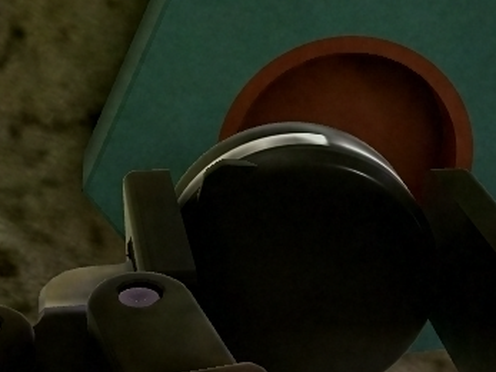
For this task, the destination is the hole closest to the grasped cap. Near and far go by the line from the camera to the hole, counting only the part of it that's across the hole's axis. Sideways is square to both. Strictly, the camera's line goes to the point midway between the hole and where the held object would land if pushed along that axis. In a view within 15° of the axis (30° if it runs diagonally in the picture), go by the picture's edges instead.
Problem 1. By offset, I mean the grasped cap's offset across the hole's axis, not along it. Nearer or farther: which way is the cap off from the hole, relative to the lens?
Nearer
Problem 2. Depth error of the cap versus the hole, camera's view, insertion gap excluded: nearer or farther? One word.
nearer
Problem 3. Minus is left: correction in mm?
15 mm
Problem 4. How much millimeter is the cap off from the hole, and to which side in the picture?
15 mm to the left
